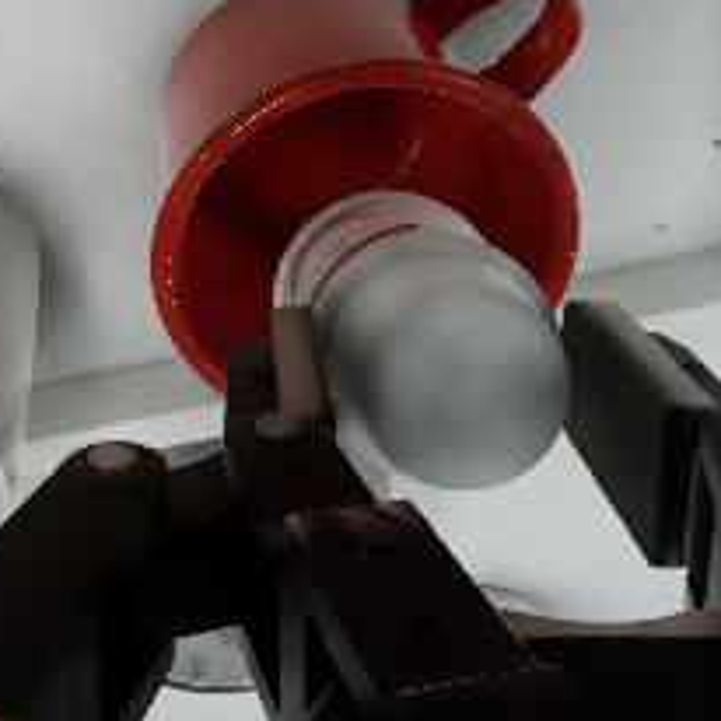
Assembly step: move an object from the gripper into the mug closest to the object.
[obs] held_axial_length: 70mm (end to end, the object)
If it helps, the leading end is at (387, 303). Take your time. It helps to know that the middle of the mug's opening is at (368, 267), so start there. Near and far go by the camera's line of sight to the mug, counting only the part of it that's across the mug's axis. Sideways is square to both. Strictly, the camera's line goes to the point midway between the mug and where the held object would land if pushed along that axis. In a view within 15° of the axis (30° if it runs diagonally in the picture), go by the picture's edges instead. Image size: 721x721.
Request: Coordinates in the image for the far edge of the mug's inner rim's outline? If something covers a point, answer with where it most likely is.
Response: (427, 404)
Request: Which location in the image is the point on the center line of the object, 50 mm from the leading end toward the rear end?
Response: (438, 359)
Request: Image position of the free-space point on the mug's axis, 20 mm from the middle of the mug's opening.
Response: (391, 322)
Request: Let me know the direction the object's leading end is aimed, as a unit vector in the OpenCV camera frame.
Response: [0.05, -0.04, 1.00]
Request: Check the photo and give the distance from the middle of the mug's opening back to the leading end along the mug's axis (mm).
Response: 13.9 mm
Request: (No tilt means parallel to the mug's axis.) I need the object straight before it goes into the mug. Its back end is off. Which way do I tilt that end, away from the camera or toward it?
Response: Away from the camera.
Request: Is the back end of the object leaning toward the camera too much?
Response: Yes
